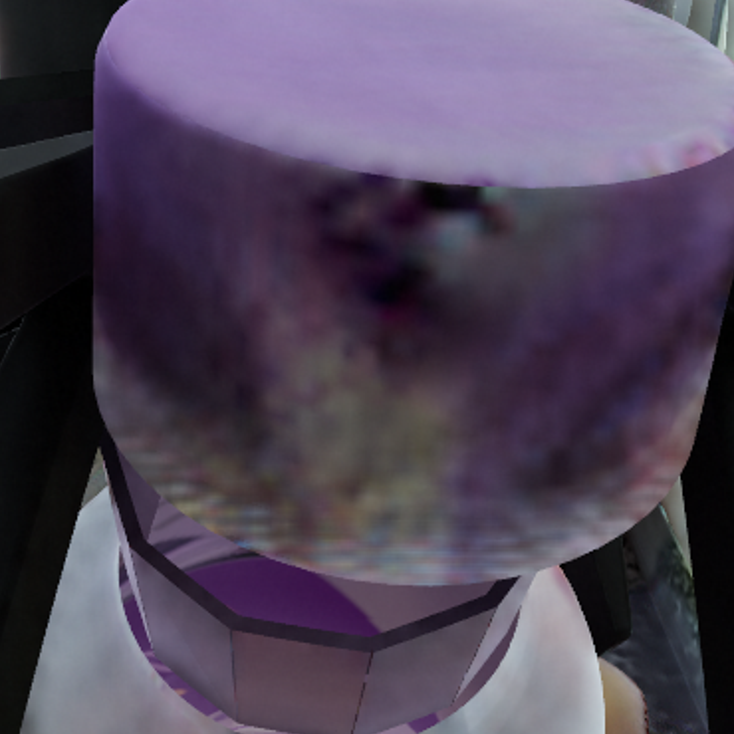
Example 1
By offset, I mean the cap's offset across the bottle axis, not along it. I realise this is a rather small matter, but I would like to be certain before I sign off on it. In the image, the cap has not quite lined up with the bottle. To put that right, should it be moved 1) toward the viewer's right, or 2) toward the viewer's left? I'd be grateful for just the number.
2

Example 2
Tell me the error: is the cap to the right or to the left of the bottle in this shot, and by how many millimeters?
To the right, 4.2 millimeters

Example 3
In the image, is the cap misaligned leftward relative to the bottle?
No

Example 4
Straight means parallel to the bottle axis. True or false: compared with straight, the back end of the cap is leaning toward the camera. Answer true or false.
false

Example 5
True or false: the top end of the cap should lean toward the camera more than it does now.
True

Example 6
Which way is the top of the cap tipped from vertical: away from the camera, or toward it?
away

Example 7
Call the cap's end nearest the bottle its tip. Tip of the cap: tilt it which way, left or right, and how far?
2° to the left
